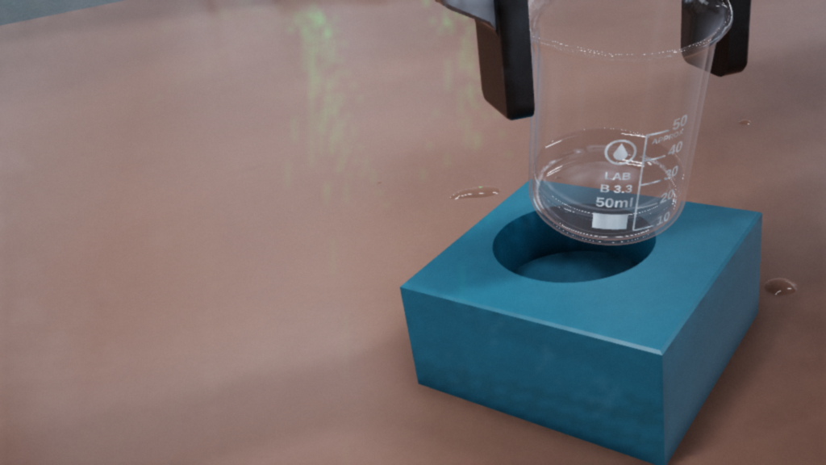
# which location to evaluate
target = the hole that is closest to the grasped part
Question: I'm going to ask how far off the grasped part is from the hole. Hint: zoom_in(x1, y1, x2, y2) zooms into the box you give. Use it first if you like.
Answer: zoom_in(420, 0, 810, 390)
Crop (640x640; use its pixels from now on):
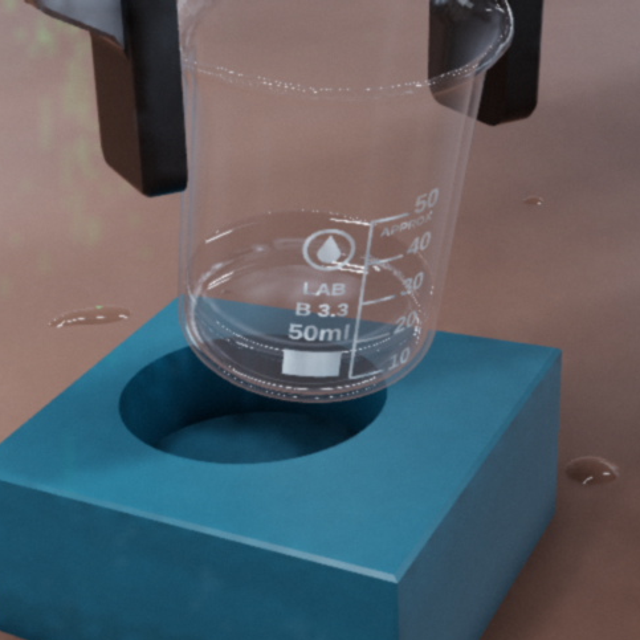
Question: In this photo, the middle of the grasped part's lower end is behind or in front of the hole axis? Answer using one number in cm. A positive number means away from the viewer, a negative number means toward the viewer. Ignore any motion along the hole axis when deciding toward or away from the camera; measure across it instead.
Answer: 1.23
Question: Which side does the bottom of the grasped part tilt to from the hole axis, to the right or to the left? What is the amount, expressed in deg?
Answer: 7 degrees left
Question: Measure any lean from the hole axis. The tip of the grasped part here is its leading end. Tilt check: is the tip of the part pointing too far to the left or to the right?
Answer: left
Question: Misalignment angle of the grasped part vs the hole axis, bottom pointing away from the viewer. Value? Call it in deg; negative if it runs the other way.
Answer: 13
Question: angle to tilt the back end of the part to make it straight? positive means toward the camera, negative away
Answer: -13°
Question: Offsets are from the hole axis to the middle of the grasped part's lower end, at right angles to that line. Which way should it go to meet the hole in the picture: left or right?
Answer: Left
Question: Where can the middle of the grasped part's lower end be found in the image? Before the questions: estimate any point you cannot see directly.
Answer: [302, 330]
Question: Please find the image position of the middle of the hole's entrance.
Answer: [250, 393]
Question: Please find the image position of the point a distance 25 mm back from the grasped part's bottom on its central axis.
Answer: [315, 211]
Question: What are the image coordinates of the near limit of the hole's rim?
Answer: [252, 463]
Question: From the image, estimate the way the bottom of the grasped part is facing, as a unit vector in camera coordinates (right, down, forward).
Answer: [0.07, 0.74, 0.66]
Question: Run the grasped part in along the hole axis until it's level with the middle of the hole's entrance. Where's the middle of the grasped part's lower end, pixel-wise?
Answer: [304, 356]
